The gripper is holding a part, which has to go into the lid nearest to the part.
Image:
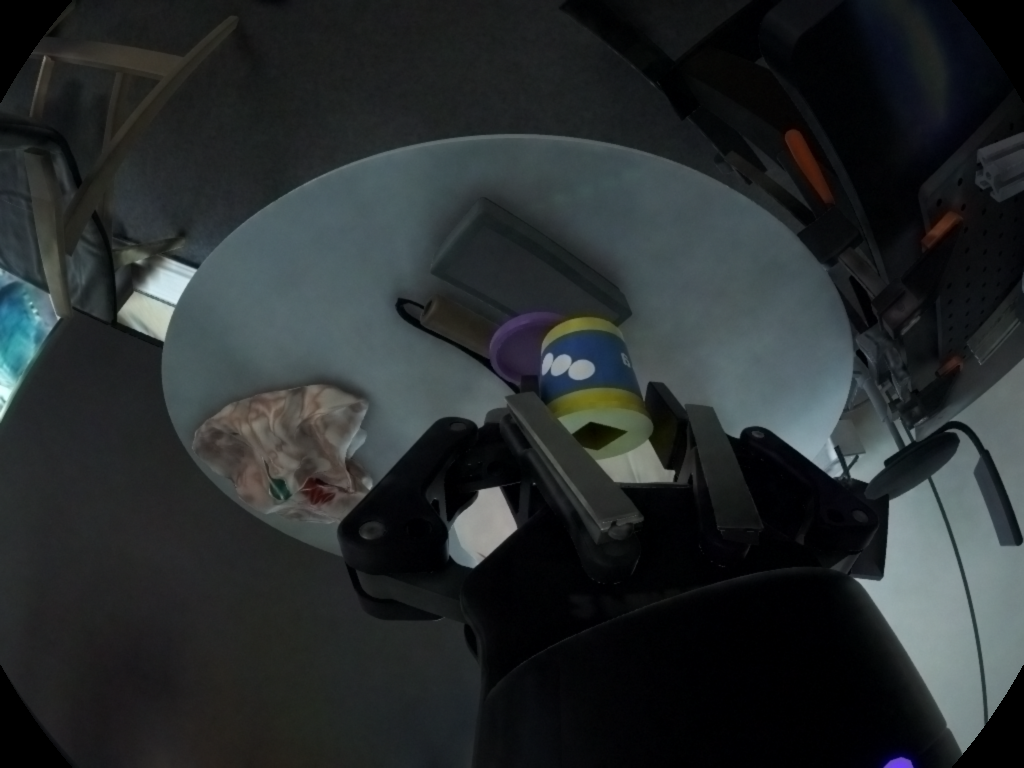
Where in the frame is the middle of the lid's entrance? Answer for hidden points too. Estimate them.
(538, 356)

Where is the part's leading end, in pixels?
(582, 344)

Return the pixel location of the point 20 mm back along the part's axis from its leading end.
(587, 380)

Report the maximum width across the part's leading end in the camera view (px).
82 px

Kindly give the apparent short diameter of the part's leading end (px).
51 px

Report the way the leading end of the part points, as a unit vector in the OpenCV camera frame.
[0.00, -0.83, 0.56]

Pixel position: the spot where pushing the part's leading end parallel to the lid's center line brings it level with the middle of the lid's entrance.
(577, 321)

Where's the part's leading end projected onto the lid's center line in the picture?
(540, 378)

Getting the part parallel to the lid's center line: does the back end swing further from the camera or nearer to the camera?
Nearer

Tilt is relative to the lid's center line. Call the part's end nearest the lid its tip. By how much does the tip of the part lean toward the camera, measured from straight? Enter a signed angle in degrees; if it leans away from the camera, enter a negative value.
6°

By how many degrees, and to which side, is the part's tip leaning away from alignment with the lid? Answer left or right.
3 degrees, right

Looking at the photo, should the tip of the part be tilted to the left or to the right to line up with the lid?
To the left.

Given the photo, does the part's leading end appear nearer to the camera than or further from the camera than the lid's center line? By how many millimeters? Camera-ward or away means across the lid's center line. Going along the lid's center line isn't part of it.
Nearer, 19.9 mm

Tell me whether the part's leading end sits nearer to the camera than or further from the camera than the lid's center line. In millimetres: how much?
Nearer, 19.9 mm

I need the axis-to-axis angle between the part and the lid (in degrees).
6°
